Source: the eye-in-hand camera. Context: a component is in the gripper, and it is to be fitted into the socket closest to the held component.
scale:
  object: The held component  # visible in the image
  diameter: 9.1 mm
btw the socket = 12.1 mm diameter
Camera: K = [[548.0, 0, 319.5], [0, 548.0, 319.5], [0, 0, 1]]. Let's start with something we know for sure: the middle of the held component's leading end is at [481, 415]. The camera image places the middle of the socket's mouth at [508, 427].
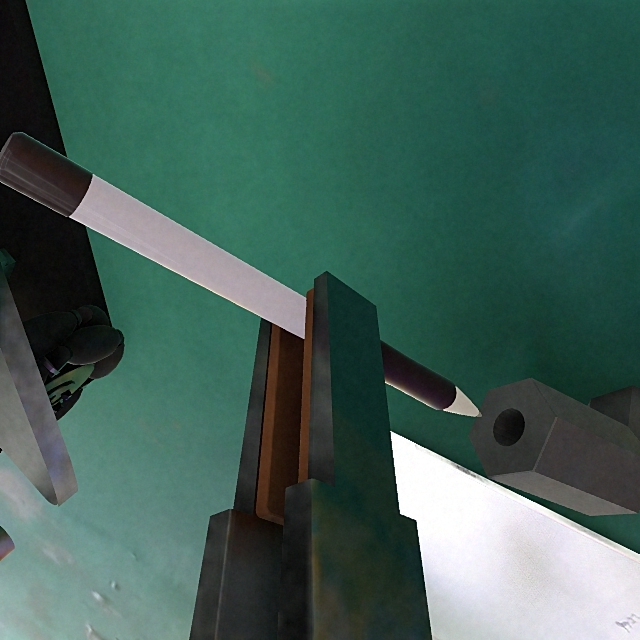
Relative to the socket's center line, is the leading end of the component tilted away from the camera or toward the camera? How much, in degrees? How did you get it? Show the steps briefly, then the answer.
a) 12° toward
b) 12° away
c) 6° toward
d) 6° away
Leading end at [481, 415]
50 mm back along its center line: [375, 357]
If it were straight, that would be at [347, 357]
The difference has a component of 21.4 px toward the camera
At about 2.0 px/mm, that's 21.4 / 2.0 = 10.7 mm
Its back end leans asin(10.7 / 50) = 12° that way, so its leading end points away from the camera
Answer: b
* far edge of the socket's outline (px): [494, 421]
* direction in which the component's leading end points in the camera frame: [0.70, 0.39, 0.60]
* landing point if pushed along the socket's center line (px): [508, 427]
